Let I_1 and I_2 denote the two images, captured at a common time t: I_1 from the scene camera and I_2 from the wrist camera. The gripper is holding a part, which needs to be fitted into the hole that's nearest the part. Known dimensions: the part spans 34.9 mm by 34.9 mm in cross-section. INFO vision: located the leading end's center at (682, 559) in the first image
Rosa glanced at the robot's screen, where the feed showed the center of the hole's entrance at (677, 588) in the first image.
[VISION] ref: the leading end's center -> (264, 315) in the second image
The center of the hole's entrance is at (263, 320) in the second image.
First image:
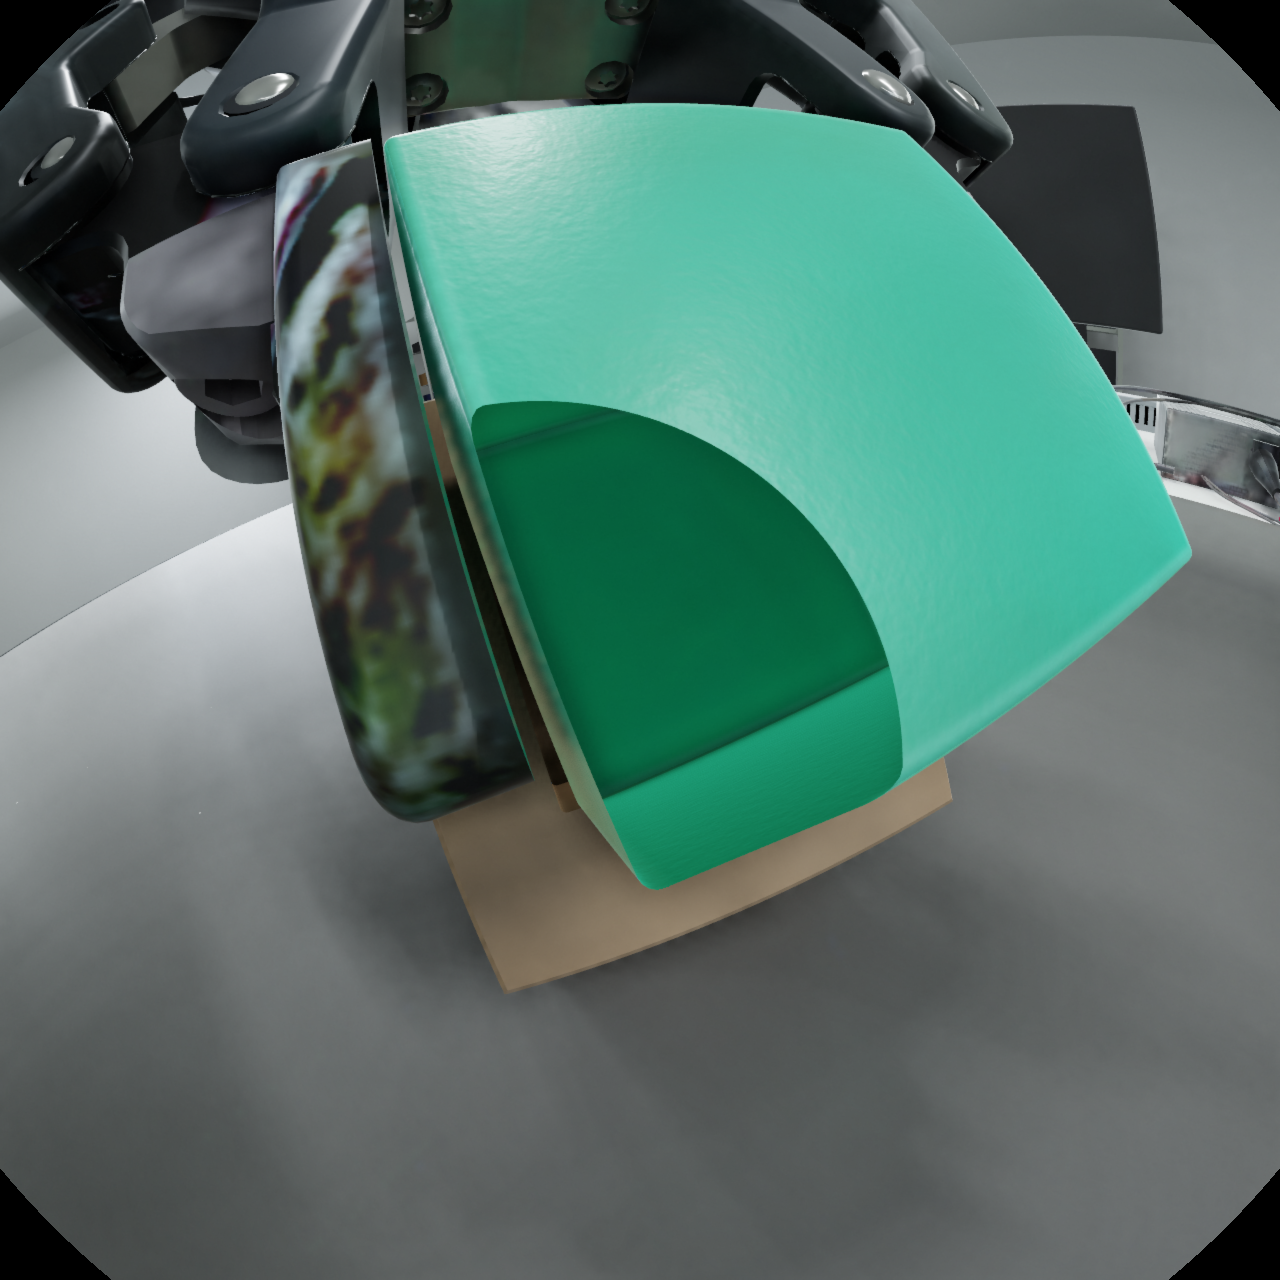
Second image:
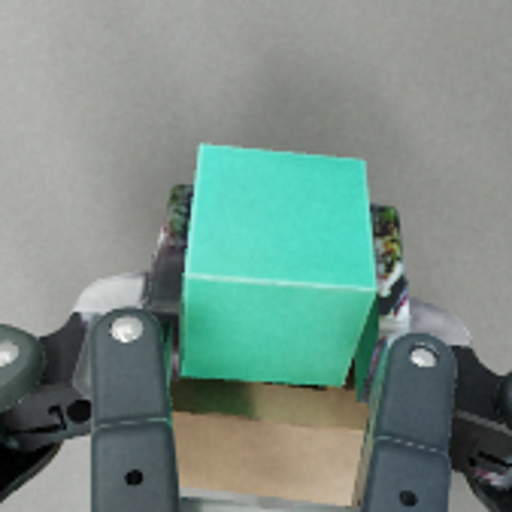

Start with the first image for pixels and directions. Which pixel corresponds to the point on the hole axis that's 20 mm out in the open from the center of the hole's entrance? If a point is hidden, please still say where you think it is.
(754, 537)
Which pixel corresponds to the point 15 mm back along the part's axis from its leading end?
(732, 488)
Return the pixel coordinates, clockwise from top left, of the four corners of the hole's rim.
(461, 471), (768, 408), (866, 699), (562, 814)
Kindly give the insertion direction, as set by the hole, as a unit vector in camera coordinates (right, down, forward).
[-0.20, 0.09, 0.97]
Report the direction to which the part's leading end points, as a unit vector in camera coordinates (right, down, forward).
[-0.17, 0.21, 0.96]
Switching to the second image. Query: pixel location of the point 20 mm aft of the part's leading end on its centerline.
(274, 260)
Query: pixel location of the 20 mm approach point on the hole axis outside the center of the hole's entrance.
(273, 260)
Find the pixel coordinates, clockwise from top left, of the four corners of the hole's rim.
(198, 258), (338, 277), (337, 392), (174, 372)
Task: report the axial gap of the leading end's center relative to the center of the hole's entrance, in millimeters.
4.3
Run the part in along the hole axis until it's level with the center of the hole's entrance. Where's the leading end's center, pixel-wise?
(262, 327)
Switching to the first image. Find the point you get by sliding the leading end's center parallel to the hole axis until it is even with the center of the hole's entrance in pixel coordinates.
(671, 569)
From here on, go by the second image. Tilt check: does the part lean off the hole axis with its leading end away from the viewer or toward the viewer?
away
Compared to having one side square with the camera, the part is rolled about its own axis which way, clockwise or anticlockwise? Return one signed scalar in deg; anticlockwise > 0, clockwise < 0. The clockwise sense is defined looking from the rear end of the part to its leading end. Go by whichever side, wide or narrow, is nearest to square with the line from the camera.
7
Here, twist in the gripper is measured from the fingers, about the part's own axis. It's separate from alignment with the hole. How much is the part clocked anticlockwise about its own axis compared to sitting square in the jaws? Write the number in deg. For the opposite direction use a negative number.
2
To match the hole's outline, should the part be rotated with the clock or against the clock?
with
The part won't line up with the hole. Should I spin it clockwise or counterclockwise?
Spin it 4° clockwise.
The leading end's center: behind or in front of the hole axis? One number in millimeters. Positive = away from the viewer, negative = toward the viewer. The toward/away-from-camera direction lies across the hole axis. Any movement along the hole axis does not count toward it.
-2.1
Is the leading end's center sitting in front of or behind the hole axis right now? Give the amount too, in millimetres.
2.1 mm in front
